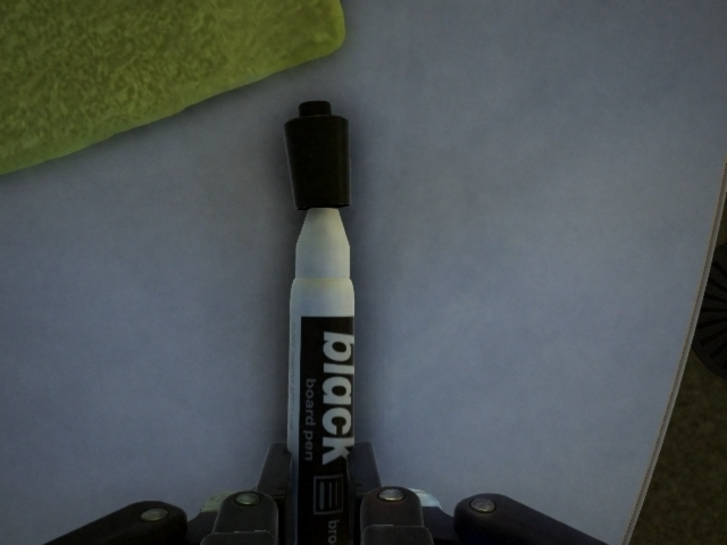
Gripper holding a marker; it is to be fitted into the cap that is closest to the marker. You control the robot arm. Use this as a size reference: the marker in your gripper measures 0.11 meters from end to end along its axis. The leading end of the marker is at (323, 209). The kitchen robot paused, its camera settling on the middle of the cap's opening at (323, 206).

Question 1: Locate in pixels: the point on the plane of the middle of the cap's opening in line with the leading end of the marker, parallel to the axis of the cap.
(323, 205)
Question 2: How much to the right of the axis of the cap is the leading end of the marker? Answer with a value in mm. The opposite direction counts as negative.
0
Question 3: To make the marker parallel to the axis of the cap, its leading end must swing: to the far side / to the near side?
Near side
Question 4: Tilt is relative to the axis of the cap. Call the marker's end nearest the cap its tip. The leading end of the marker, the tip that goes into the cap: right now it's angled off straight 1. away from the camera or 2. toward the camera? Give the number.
1
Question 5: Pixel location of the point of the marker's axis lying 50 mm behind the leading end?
(321, 396)
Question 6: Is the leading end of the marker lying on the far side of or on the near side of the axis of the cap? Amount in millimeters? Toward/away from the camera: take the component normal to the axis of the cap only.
Can't tell exactly from this view: somewhere between 14 mm to the near side and 2 mm to the far side. I'd look again from closer, or from another side.
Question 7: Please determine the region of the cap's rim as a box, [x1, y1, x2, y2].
[296, 203, 349, 209]
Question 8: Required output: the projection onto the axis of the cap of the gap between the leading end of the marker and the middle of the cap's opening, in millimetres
1 mm
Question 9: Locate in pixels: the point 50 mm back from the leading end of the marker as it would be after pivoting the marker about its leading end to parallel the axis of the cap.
(338, 393)
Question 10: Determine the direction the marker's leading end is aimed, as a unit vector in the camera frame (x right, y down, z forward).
[0.01, -1.00, 0.04]
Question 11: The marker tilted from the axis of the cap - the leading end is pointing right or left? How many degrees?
Right, 5°
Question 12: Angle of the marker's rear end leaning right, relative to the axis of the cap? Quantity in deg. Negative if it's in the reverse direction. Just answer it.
-5
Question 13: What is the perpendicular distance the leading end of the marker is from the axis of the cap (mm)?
2 mm
